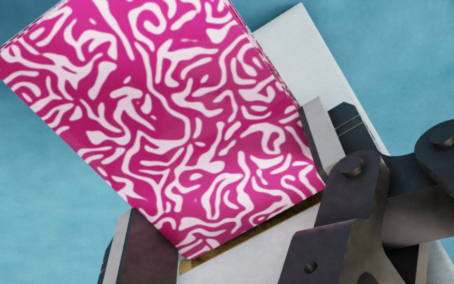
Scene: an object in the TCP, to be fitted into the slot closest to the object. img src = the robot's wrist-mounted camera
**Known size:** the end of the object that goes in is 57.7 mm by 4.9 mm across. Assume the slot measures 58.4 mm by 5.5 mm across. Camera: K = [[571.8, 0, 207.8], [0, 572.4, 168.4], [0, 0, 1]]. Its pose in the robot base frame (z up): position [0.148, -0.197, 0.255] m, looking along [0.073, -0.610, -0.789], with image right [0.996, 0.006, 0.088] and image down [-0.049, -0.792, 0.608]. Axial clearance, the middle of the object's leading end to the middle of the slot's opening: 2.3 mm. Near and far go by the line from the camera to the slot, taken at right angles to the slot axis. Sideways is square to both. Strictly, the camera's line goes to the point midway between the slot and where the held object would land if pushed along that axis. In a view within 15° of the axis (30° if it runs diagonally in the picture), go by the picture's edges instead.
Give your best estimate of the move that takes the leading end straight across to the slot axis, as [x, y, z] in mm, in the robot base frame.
[-0.1, 0.0, 0.2]
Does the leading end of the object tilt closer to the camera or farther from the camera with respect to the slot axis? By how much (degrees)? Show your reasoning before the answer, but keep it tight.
Leading end at [263, 217]
50 mm back along its center line: [169, 105]
If it were straight, that would be at [172, 107]
The difference has a component of 3.9 px farther from the camera
At about 1.65 px/mm, that's 3.9 / 1.65 = 2.4 mm
Its back end leans asin(2.4 / 50) = 3° that way, so its leading end points closer to the camera
Final answer: 3° closer
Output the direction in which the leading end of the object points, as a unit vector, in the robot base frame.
[0.56, -0.83, 0.04]
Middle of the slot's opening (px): [267, 222]
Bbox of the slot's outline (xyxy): [191, 173, 350, 268]
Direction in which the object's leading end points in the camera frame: [0.56, 0.65, 0.51]
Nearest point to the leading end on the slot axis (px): [263, 218]
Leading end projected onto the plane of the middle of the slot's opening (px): [267, 222]
